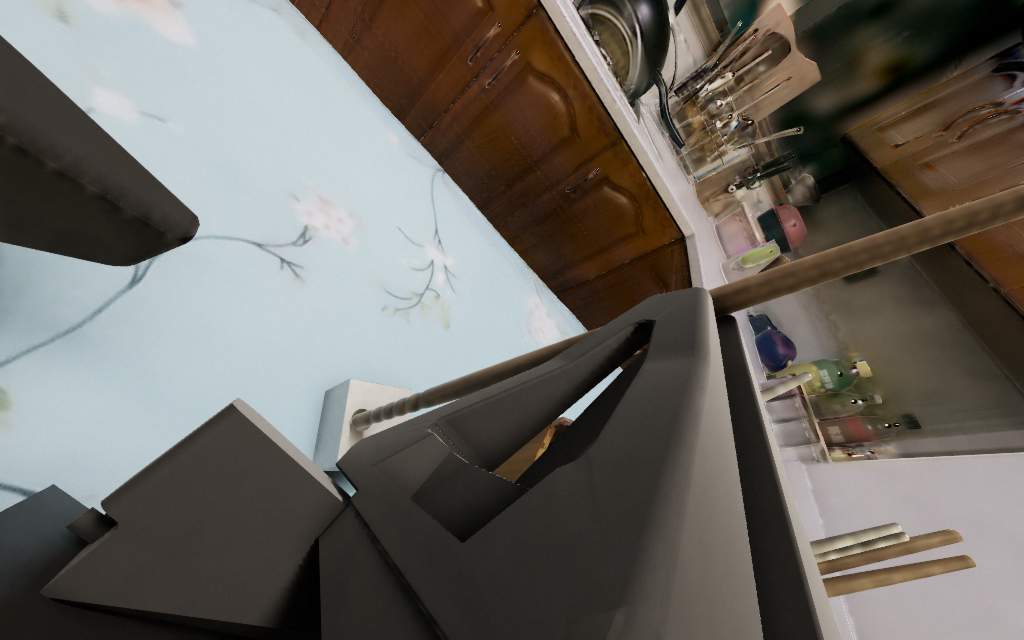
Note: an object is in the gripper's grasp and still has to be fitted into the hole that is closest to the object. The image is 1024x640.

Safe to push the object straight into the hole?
Not yet. Shift the object 3.6 mm further from the camera. Then slide it straight in.
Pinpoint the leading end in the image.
[357, 421]
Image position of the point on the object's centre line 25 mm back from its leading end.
[380, 414]
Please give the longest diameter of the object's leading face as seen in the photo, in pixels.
15
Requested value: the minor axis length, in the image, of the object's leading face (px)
14
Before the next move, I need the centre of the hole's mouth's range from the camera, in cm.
22.2 cm
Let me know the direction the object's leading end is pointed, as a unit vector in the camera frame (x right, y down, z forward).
[-0.71, 0.33, 0.62]
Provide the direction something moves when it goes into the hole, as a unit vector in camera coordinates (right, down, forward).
[-0.72, 0.33, 0.61]
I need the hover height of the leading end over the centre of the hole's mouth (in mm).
2.4
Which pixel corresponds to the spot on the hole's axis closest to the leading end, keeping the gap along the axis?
[364, 419]
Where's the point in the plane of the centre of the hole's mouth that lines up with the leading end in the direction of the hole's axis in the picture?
[355, 422]
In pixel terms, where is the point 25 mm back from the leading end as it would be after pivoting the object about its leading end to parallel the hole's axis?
[380, 414]
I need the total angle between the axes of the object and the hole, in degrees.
1
